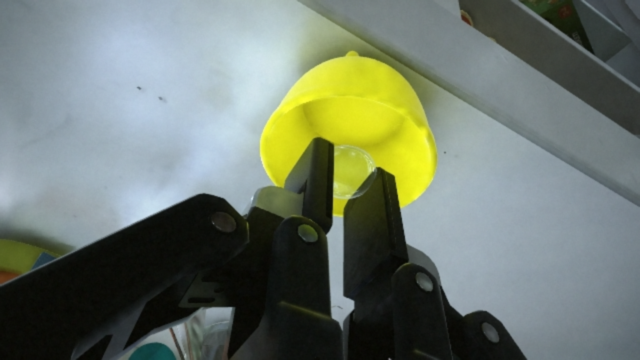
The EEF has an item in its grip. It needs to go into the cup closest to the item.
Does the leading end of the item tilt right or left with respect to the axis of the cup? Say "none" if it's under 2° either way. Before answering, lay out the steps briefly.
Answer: Leading end at (345, 167)
10 mm back along its center line: (345, 187)
If it were straight, that would be at (341, 191)
The difference has a component of 3.1 px right
At about 3.33 px/mm, that's 3.1 / 3.33 = 0.9 mm
Its tail end leans asin(0.9 / 10) = 5° that way, so its leading end points left
Final answer: Left
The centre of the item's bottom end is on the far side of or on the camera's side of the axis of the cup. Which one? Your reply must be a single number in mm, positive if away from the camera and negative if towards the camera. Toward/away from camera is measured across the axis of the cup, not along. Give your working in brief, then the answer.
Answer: Leading end at (345, 167), cup at (345, 164)
Gap along the axis ≈ 4.8 mm
Pushed straight in, it lands at (346, 156)
Its miss has a component of 7.6 px towards the camera
Scale that way ≈ 2.15 px/mm
Offset = 7.6 / 2.15 = 3.5 mm
Final answer: -3.5
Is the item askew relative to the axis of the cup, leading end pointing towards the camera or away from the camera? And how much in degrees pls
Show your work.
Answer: Leading end at (345, 167)
10 mm back along its center line: (345, 187)
If it were straight, that would be at (341, 191)
The difference has a component of 3.8 px towards the camera
At about 2.18 px/mm, that's 3.8 / 2.18 = 1.7 mm
Its tail end leans asin(1.7 / 10) = 10° that way, so its leading end points away from the camera
Final answer: Away, 10°
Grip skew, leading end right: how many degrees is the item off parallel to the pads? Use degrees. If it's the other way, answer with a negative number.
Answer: 0
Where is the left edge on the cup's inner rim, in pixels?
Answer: (265, 153)
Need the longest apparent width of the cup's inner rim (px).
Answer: 165 px
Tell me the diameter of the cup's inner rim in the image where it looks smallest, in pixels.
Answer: 116 px
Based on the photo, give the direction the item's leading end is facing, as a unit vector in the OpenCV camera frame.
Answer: [0.04, -0.62, 0.79]
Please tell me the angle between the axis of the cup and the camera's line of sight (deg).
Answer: 46°
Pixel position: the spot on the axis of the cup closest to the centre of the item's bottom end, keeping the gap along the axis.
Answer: (344, 175)
